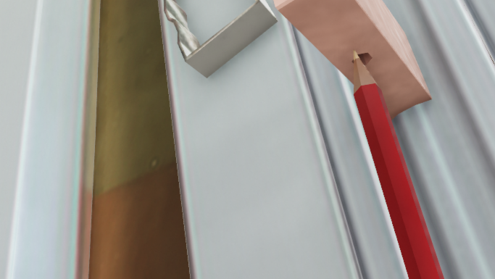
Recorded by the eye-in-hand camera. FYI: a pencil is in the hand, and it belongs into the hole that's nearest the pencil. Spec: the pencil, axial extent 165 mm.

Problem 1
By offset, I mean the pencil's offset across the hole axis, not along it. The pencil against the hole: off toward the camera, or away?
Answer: toward the camera

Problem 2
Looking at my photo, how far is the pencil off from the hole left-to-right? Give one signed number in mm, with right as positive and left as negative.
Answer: -1 mm
